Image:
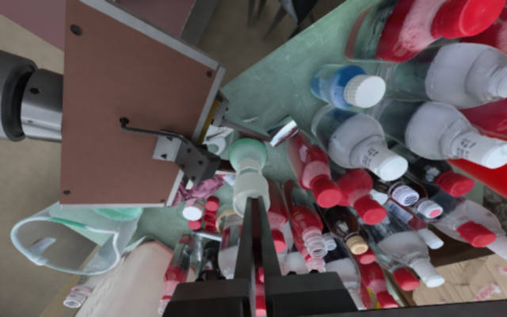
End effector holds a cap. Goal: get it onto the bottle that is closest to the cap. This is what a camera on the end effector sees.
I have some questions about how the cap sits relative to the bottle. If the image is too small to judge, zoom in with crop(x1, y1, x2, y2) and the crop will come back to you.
crop(200, 130, 300, 230)
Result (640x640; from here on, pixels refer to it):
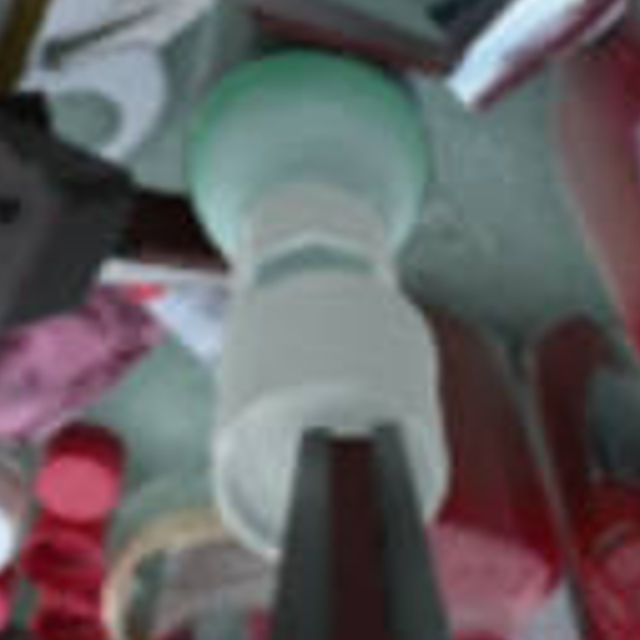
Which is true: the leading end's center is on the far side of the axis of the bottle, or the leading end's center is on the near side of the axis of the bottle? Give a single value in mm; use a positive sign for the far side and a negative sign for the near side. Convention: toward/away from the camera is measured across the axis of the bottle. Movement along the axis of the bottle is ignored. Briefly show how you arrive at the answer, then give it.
Leading end at (327,359), bottle at (315,307)
Gap along the axis ≈ 9.0 mm
Pushed straight on, it lands at (324,322)
Its miss has a component of 16.0 px to the far side
Scale that way ≈ 5.54 px/mm
Offset = 16.0 / 5.54 = 2.9 mm
So: 2.9
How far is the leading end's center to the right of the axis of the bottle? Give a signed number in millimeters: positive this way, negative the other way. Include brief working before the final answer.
Leading end at (327,359), bottle at (315,307)
Gap along the axis ≈ 9.0 mm
Pushed straight on, it lands at (324,322)
Its miss has a component of 9.0 px right
Scale that way ≈ 6.64 px/mm
Offset = 9.0 / 6.64 = 1.4 mm
So: 1.4
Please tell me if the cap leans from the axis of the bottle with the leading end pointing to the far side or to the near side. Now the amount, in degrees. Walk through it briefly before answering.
Leading end at (327,359)
10 mm back along its center line: (327,401)
If it were straight, that would be at (329,404)
The difference has a component of 2.6 px to the near side
At about 5.87 px/mm, that's 2.6 / 5.87 = 0.4 mm
Its back end leans asin(0.4 / 10) = 2° that way, so its leading end points to the far side
So: far side, 2°
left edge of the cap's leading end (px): (218,364)
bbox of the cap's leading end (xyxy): [218, 264, 435, 446]
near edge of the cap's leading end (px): (322,264)
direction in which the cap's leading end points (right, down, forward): [-0.03, -0.43, 0.90]
